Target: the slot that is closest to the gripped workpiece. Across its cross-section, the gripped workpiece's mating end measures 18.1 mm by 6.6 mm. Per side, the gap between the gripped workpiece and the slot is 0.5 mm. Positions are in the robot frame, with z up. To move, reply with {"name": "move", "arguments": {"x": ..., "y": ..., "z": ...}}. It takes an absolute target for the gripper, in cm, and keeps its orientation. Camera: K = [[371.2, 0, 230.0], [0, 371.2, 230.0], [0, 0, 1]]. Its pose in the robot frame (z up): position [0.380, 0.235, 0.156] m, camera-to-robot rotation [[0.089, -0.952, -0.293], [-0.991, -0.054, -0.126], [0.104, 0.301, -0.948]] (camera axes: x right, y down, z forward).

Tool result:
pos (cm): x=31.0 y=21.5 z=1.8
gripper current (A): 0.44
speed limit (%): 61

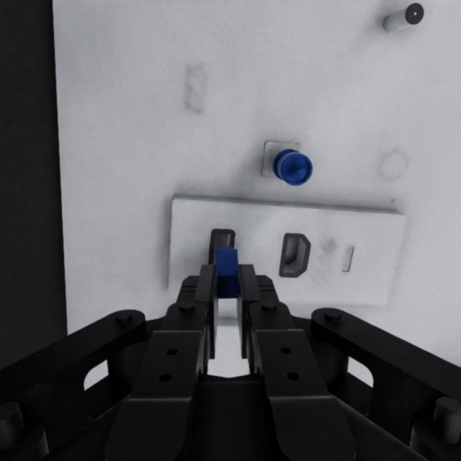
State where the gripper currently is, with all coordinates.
x=31.0 y=21.5 z=1.8
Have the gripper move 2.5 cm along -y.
{"name": "move", "arguments": {"x": 31.0, "y": 19.0, "z": 1.8}}
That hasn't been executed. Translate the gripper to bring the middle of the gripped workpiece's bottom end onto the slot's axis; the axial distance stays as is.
{"name": "move", "arguments": {"x": 31.3, "y": 21.7, "z": 1.8}}
